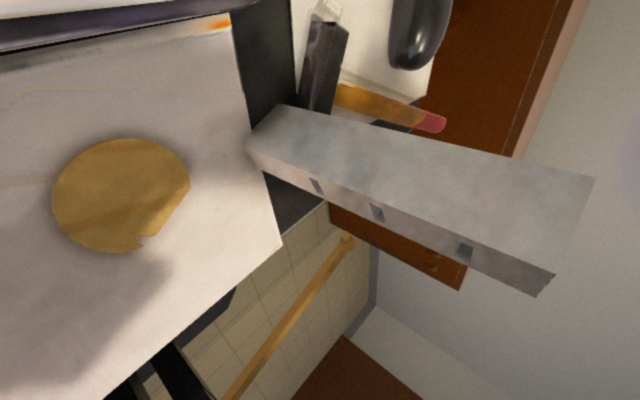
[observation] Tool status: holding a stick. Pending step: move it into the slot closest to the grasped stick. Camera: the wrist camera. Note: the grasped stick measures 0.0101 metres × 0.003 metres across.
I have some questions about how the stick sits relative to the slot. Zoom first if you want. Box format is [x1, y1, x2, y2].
[280, 140, 470, 330]
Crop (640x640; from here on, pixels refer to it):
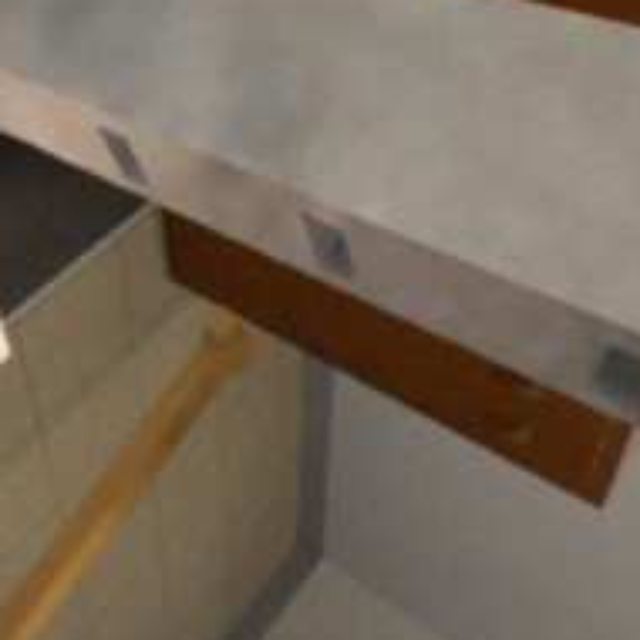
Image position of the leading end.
(241, 328)
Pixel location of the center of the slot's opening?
(329, 248)
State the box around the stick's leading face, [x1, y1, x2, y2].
[220, 304, 260, 350]
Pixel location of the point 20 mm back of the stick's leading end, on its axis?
(140, 462)
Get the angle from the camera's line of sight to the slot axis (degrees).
68
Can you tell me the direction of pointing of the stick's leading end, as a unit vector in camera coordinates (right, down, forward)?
[0.61, -0.75, 0.24]
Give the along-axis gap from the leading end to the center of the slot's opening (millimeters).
15.4
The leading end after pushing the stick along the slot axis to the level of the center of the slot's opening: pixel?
(309, 232)
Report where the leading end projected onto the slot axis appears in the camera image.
(262, 345)
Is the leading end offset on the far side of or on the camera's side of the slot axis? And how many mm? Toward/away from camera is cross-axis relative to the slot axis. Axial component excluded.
0.6 mm to the camera's side
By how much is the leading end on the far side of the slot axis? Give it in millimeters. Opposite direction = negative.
-0.6
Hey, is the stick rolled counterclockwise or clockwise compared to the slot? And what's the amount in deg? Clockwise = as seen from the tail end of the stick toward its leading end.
1° clockwise
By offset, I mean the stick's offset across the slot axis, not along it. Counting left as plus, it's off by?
3.2 mm
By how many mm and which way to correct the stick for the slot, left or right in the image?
3.2 mm right
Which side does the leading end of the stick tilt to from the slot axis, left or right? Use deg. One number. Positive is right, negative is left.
+1
